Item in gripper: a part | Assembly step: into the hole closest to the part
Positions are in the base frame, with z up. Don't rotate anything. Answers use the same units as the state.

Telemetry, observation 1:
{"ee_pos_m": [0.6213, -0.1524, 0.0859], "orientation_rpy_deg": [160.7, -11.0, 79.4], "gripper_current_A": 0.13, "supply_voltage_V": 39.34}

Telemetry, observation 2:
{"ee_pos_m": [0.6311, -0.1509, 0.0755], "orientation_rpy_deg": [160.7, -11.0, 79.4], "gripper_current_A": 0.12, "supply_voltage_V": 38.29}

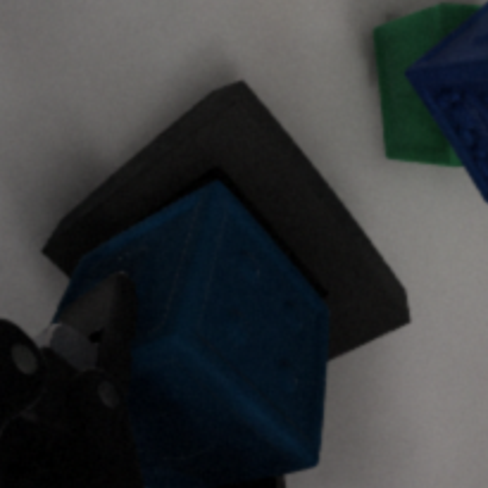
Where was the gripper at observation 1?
[0.6213, -0.1524, 0.0859]

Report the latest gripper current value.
0.12 A

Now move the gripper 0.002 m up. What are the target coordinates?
[0.6311, -0.1509, 0.0775]
